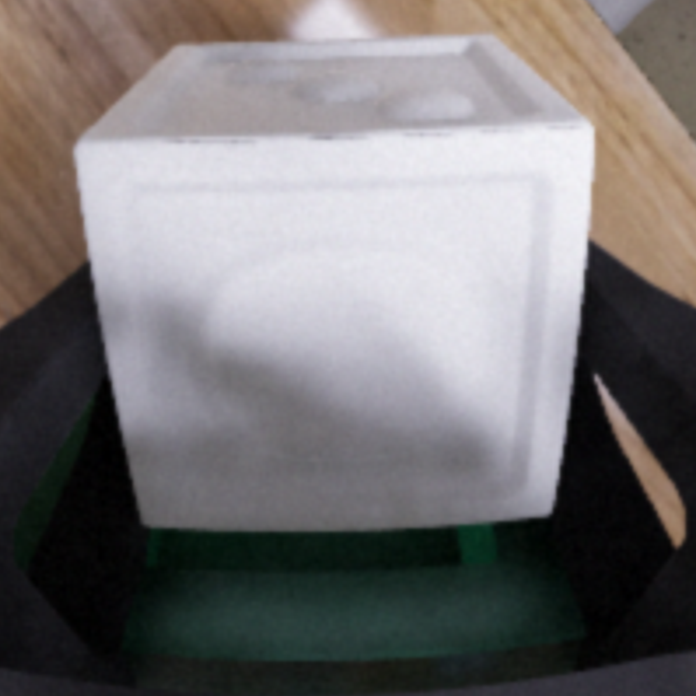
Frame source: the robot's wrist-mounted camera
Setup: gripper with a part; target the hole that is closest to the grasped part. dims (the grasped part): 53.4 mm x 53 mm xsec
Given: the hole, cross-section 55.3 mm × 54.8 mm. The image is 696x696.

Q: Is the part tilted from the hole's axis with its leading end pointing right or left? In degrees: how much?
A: left, 1°
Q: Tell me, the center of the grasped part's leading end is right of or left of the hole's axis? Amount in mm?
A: right, 8 mm
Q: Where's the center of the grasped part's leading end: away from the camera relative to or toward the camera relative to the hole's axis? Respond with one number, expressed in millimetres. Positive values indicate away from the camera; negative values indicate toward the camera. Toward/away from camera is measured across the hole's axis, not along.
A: -1
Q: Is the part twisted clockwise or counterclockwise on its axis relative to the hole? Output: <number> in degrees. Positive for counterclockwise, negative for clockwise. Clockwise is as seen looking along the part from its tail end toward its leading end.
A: 0
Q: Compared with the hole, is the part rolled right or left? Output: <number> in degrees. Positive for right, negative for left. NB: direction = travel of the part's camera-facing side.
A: 0
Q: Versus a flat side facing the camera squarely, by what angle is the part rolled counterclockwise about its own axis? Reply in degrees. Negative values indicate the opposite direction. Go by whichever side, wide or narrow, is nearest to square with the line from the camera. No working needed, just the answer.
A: -1
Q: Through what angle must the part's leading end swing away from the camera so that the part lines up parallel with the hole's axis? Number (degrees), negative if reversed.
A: 8
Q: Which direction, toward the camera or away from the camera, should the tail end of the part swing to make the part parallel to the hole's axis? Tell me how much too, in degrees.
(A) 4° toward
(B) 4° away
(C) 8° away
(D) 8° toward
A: D
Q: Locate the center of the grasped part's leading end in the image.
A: (345, 412)
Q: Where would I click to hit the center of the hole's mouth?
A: (297, 428)
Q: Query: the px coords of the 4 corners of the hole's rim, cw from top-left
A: (157, 321), (450, 315), (499, 561), (89, 560)
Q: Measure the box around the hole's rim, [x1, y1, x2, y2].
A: [89, 315, 499, 561]
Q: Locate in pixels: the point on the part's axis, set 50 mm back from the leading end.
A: (334, 100)
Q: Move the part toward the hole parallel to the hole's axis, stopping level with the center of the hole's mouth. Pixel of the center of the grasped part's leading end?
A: (346, 428)
